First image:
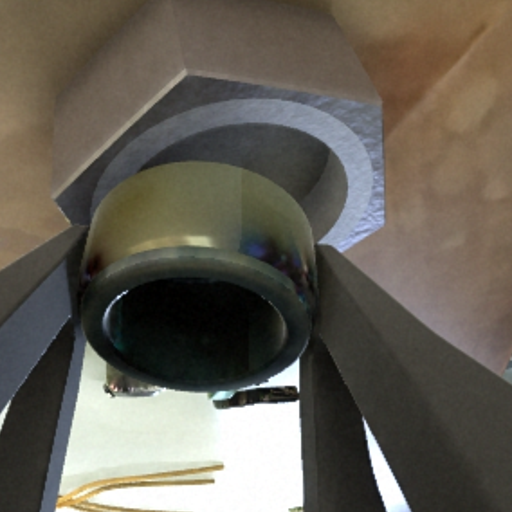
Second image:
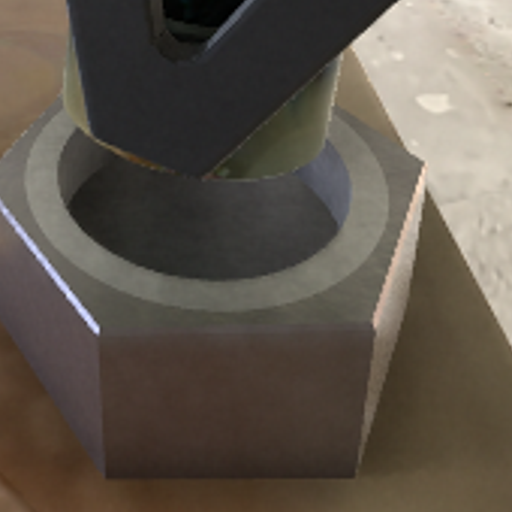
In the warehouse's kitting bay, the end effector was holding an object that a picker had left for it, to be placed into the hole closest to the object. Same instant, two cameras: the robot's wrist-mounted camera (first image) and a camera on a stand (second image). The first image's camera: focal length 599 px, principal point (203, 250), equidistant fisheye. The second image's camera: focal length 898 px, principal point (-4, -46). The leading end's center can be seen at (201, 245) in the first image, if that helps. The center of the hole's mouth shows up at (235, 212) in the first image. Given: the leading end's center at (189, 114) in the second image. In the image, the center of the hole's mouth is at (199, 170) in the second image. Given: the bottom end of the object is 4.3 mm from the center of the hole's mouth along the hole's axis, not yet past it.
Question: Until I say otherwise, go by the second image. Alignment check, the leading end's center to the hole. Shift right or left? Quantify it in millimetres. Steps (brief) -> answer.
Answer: Leading end at (189, 114), hole at (199, 170)
Gap along the axis ≈ 4.3 mm
Pushed straight in, it lands at (189, 139)
Its miss has a component of 9.9 px left
Scale that way ≈ 7.52 px/mm
Offset = 9.9 / 7.52 = 1.3 mm
=> 1.3 mm right

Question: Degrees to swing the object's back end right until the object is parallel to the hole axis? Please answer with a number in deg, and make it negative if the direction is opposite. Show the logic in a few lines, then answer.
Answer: Leading end at (189, 114)
10 mm back along its center line: (199, 47)
If it were straight, that would be at (190, 52)
The difference has a component of 9.5 px right
At about 7.69 px/mm, that's 9.5 / 7.69 = 1.2 mm
Its back end leans asin(1.2 / 10) = 7° that way, so its leading end points left
=> -7

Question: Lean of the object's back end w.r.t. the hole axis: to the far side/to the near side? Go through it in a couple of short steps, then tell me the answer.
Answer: If it were straight, the object would be seen about 53° from end-on
It's seen about 64° from end-on
Its back end leans 64 - 53 = 11° to the far side, so its leading end points to the near side
=> Far side

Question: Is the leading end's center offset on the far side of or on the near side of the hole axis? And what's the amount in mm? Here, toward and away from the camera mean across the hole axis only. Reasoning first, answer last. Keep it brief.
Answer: The second image: leading end at (189, 114), hole at (199, 170)
The first image: leading end at (201, 245), hole at (235, 212)
Let g be the gap along the axis, d the offset away from the second image's camera, and s the offset to the right in the second image
s ≈ -1.3 mm
In the second image it looks 7.4 mm out along the axis: 0.77 g + 0.64 d = 7.4
In the first image it looks -6.5 mm across the axis (right is positive): -1.0 d + 0.08 s = -6.5
Solving: g = 4.3 mm, d = 6.4 mm
=> 6.4 mm to the far side

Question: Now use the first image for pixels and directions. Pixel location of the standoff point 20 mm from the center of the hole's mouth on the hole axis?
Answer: (259, 317)

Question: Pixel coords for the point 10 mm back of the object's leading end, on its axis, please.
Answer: (197, 293)

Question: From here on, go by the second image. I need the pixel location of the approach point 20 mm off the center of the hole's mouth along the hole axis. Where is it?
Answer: (201, 42)

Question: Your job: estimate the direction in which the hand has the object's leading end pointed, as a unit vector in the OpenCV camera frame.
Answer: [-0.07, 0.95, 0.31]

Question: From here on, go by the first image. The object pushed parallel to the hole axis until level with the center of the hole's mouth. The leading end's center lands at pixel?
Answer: (197, 224)

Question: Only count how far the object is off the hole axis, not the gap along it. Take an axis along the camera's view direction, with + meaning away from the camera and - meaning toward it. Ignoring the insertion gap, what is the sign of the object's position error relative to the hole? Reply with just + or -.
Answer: +

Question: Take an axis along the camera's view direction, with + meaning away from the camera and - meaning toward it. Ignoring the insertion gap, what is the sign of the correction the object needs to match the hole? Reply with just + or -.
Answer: -

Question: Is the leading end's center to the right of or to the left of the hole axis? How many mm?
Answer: 6.4 mm left

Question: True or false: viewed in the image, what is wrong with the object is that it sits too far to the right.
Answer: False
